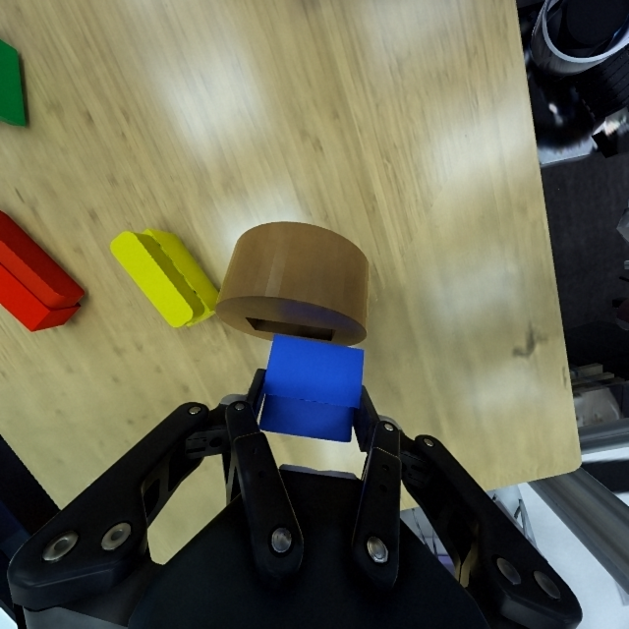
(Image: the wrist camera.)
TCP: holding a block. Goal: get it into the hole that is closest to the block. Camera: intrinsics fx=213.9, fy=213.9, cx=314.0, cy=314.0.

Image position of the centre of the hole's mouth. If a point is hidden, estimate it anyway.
[291, 330]
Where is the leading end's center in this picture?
[317, 346]
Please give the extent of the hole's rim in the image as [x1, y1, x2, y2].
[244, 316, 336, 341]
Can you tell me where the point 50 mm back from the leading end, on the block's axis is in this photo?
[306, 418]
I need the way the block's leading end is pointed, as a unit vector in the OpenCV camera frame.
[0.15, -0.93, 0.35]
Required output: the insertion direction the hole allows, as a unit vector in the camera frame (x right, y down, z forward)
[0.14, -0.92, 0.36]
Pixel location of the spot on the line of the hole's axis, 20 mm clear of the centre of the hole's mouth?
[286, 356]
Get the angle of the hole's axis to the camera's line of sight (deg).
74.3 deg
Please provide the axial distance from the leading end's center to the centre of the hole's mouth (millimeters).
9 mm
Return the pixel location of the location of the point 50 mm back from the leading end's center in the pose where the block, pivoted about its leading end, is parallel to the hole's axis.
[307, 419]
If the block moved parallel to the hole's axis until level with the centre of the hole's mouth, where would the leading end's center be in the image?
[318, 334]
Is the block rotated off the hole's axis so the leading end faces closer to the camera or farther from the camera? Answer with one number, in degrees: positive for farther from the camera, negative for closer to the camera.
-0.6
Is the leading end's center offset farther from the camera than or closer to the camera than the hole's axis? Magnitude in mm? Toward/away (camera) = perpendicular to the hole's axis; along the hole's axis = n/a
Hard to tell from this view: probably between 2 mm closer and 10 mm farther. A closer look or another angle would help.
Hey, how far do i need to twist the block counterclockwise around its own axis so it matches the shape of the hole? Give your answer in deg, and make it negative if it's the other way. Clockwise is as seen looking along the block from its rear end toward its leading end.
5.5
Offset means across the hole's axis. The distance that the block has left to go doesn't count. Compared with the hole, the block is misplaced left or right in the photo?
Right
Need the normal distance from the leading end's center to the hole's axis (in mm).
21 mm
